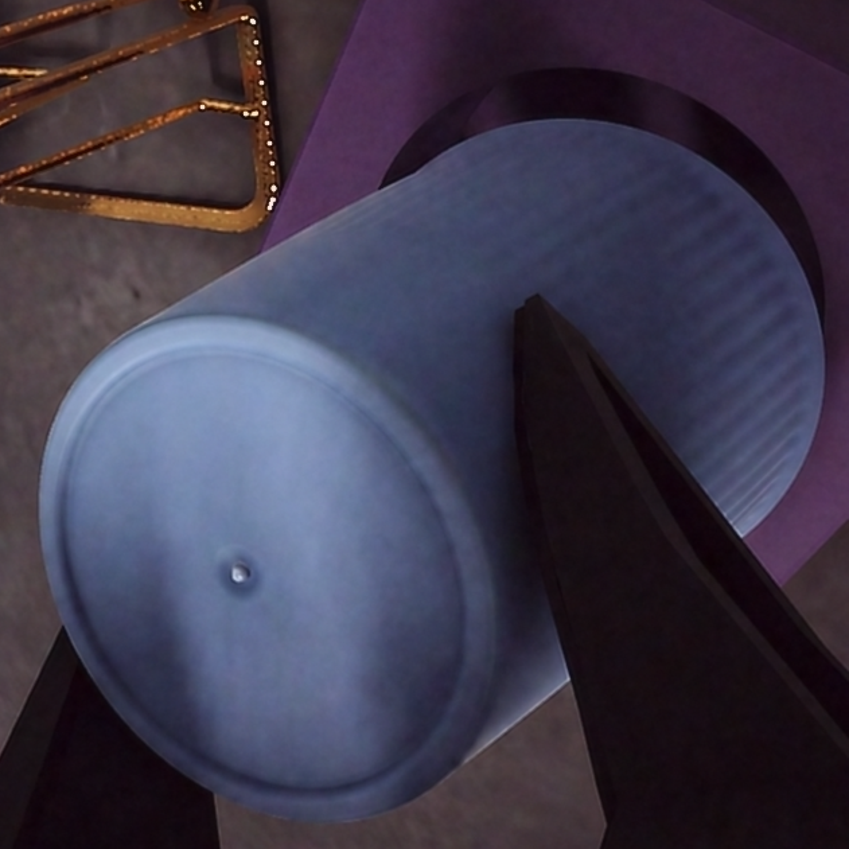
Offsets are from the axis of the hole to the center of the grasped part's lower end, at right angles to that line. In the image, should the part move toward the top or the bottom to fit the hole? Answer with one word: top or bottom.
top
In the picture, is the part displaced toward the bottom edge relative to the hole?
Yes
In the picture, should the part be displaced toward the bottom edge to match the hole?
No
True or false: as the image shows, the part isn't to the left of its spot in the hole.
True
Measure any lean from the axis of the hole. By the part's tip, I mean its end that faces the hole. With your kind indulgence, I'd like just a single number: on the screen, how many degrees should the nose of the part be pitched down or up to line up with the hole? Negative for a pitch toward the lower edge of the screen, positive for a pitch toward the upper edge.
+11°
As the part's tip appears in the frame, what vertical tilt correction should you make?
Tip tilted up
